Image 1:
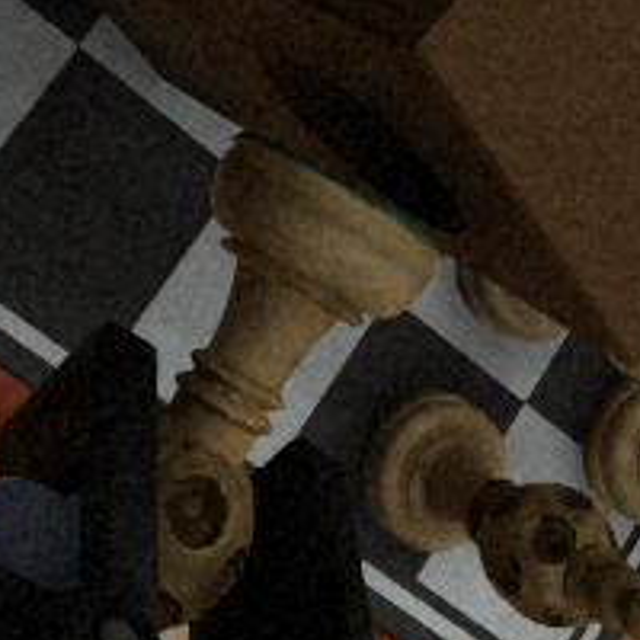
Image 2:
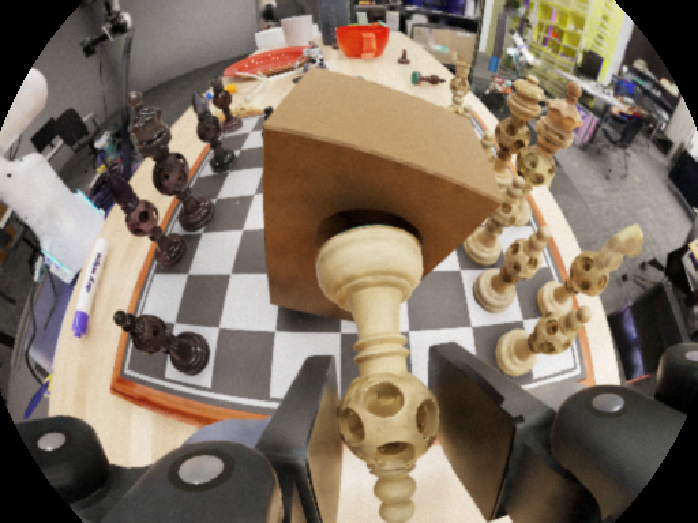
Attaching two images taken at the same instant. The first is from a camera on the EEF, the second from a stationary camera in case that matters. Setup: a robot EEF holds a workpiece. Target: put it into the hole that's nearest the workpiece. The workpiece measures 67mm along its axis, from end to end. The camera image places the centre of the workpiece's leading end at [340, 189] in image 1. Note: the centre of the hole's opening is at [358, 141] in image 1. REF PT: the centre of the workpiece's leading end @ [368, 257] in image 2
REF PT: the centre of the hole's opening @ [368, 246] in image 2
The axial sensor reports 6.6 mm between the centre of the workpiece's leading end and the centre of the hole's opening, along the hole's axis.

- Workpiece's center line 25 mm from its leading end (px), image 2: [381, 346]
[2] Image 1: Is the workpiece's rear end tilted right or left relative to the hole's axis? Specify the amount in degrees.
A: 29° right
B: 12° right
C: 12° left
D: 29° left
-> B
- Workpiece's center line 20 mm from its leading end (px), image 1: [256, 340]
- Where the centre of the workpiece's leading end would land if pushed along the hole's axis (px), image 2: [370, 238]
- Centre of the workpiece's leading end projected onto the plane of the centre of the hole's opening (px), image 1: [375, 148]
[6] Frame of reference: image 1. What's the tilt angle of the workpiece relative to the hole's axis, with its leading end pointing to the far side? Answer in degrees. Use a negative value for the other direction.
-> -4
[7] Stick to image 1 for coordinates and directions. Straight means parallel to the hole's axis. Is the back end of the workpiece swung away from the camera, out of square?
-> Yes
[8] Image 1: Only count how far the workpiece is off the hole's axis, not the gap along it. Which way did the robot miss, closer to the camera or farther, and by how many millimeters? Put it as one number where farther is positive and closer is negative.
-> -3.6 mm
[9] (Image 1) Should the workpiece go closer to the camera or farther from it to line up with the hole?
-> Farther
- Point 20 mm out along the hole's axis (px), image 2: [362, 308]
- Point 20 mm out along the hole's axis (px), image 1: [250, 265]
